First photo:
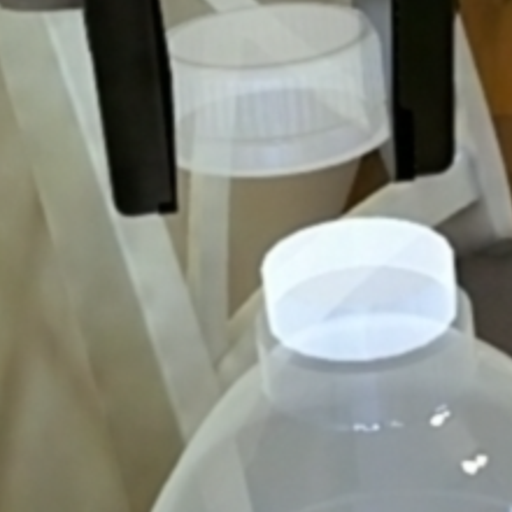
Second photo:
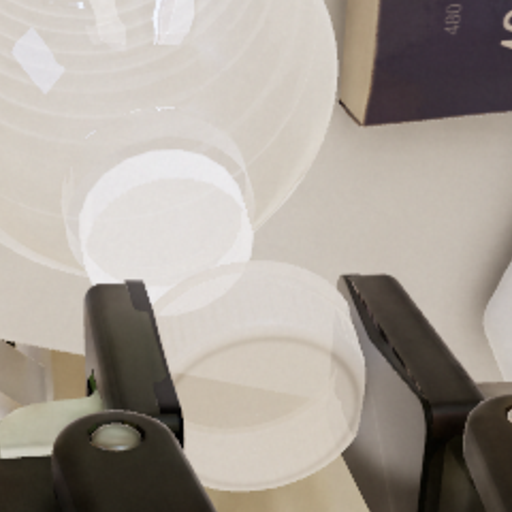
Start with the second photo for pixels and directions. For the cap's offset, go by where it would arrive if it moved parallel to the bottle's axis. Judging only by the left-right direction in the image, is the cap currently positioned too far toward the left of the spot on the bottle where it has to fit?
No

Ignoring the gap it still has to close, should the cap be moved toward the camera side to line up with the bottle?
Yes
